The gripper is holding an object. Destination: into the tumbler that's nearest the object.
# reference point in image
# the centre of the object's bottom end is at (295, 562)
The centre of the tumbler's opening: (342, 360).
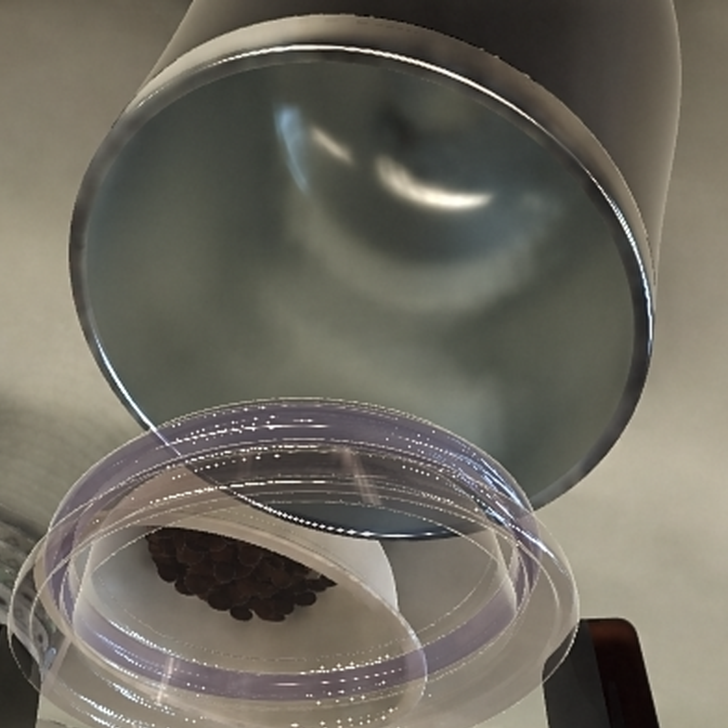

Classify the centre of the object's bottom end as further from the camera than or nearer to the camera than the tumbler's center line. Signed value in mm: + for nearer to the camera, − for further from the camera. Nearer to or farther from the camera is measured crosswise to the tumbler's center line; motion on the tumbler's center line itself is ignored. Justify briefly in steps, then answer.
Leading end at (295, 562), tumbler at (342, 360)
Gap along the axis ≈ 14.9 mm
Pushed straight in, it lands at (318, 491)
Its miss has a component of 130.7 px further from the camera
Scale that way ≈ 4.63 px/mm
Offset = 130.7 / 4.63 = 28.2 mm
Answer: -28.2
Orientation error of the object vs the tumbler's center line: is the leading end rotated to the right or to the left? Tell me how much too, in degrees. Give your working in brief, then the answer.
Leading end at (295, 562)
10 mm back along its center line: (297, 617)
If it were straight, that would be at (278, 615)
The difference has a component of 18.8 px to the right
At about 6.82 px/mm, that's 18.8 / 6.82 = 2.8 mm
Its tail end leans asin(2.8 / 10) = 16° that way, so its leading end points to the left
Answer: 16° left
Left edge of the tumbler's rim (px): (79, 270)
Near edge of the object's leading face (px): (349, 397)
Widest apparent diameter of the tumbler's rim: 567 px
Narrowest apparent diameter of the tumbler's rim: 450 px
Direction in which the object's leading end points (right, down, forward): [-0.05, -0.80, 0.60]
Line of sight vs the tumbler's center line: 41°
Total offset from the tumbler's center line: 28.3 mm
